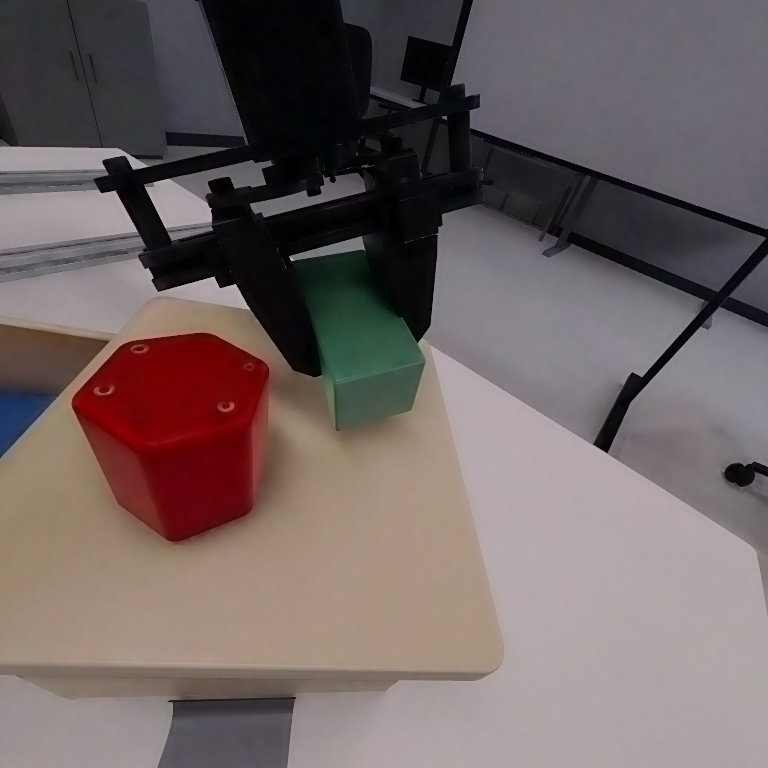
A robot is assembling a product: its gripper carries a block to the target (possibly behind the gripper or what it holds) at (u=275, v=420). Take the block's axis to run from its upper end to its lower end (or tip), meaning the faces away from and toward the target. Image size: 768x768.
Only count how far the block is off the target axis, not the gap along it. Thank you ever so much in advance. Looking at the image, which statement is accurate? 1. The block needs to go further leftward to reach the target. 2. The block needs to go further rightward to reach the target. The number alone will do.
1
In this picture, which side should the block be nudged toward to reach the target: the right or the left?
It should be nudged toward the left.
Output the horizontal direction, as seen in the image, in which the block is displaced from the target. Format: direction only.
right
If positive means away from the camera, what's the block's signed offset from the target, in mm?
+18.4 mm
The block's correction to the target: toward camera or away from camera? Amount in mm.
Toward camera, 18.4 mm.
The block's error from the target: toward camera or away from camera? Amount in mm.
Away from camera, 18.4 mm.
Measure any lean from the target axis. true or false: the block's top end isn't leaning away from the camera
true
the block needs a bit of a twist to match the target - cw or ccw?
cw
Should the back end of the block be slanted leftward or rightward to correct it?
It should be slanted rightward.
